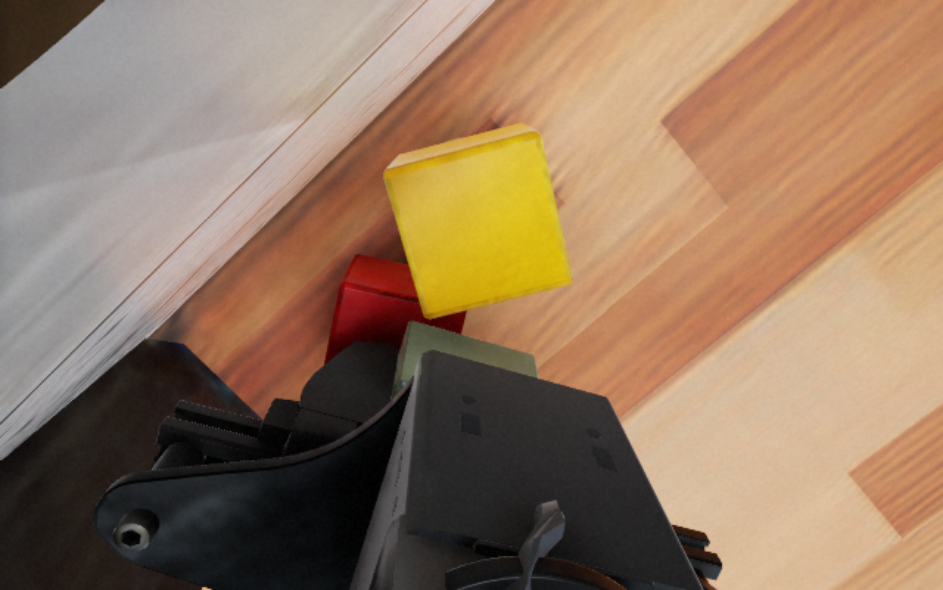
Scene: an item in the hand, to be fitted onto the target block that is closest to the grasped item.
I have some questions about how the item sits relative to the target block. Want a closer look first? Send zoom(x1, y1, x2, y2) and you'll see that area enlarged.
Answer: zoom(180, 80, 690, 590)
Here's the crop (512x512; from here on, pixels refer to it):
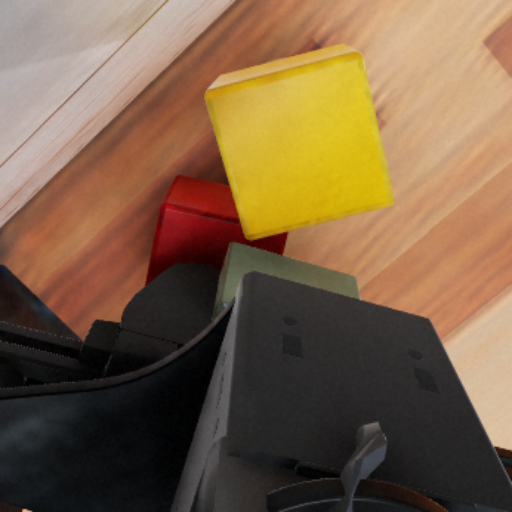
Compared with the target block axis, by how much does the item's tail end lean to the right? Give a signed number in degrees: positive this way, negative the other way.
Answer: -1
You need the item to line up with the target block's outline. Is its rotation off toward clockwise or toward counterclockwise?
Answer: It's off toward clockwise.
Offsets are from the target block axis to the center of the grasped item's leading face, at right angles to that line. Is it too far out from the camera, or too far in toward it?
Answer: Too far out from the camera, 4.9 mm.
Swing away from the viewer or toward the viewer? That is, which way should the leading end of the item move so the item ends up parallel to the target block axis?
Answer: away
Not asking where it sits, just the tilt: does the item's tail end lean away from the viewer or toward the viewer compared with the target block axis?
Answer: away
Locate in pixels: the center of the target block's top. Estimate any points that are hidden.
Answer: [212, 275]
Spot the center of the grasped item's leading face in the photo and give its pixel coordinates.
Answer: [275, 314]
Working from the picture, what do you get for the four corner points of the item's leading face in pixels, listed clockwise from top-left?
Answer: [230, 239], [357, 275], [316, 382], [196, 350]
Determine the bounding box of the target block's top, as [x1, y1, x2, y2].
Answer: [137, 202, 289, 343]
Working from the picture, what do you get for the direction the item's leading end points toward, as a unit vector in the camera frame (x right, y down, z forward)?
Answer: [-0.01, -0.36, 0.93]
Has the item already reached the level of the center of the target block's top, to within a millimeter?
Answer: no
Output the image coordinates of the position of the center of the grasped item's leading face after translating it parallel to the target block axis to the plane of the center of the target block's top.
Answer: [274, 299]
